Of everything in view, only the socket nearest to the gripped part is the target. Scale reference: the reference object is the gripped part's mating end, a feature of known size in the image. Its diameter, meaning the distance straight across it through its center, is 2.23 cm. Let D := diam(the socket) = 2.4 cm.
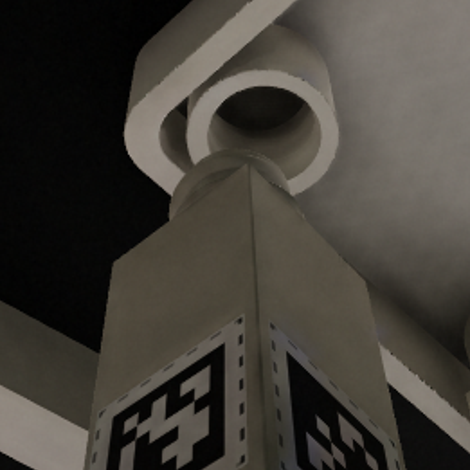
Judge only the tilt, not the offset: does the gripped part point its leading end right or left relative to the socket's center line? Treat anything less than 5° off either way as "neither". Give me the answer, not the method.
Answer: neither
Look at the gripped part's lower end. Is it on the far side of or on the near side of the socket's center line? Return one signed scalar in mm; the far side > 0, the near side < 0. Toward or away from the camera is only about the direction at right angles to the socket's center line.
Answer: -6.4
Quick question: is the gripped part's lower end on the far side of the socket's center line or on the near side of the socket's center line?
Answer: near side
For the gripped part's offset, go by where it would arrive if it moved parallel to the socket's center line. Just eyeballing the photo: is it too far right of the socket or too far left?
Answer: It's too far left.
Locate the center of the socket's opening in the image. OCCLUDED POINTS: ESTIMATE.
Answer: [263, 136]
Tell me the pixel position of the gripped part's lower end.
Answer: [235, 193]
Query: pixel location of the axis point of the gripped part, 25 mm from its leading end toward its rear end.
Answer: [238, 269]
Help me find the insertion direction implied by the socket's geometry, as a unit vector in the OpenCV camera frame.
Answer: [0.10, -0.42, 0.90]
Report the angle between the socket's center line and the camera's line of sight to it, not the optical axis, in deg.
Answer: 29
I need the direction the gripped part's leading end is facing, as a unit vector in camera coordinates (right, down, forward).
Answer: [0.09, -0.40, 0.91]
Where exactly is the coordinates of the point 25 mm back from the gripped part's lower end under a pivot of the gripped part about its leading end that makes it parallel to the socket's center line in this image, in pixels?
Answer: [236, 273]
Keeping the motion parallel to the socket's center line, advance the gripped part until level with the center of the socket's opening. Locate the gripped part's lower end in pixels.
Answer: [234, 111]
